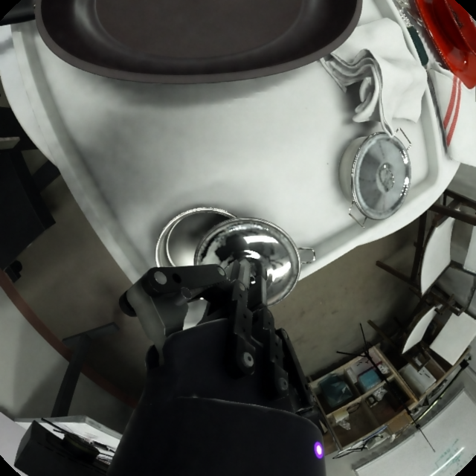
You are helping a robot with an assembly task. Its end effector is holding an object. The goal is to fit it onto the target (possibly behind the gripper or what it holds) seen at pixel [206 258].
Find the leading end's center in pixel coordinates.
(246, 268)
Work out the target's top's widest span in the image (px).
102 px
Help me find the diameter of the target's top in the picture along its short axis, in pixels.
91 px
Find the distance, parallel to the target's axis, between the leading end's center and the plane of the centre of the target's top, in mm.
23.2 mm
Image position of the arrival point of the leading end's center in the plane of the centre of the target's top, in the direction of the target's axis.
(241, 256)
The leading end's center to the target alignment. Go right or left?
Left
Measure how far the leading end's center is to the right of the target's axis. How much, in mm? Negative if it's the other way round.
32.7
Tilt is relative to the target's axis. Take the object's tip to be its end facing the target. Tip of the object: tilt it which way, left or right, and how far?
15° to the left
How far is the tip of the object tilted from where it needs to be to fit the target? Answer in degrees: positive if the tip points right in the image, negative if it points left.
+15°
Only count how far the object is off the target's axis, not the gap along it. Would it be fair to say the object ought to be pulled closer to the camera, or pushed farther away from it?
pulled
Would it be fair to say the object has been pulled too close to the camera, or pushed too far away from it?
pushed
